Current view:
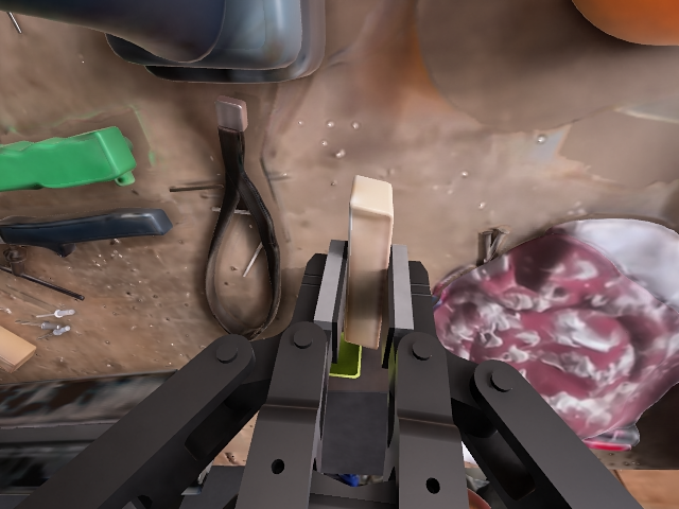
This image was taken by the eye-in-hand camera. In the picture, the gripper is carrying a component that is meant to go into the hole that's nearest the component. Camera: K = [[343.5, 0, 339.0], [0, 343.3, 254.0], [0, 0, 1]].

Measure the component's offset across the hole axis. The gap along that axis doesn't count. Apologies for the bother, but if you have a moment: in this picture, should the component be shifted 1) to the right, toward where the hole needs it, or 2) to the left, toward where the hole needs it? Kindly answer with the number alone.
2
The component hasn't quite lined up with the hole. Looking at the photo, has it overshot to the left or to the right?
It has overshot to the right.
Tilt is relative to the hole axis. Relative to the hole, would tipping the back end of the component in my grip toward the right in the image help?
No
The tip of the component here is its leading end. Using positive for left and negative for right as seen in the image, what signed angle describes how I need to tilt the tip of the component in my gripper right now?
-7°
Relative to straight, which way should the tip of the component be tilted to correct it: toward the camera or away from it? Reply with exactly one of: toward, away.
toward
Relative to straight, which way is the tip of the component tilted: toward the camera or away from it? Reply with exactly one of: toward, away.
away
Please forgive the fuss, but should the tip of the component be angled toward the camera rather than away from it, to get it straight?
Yes
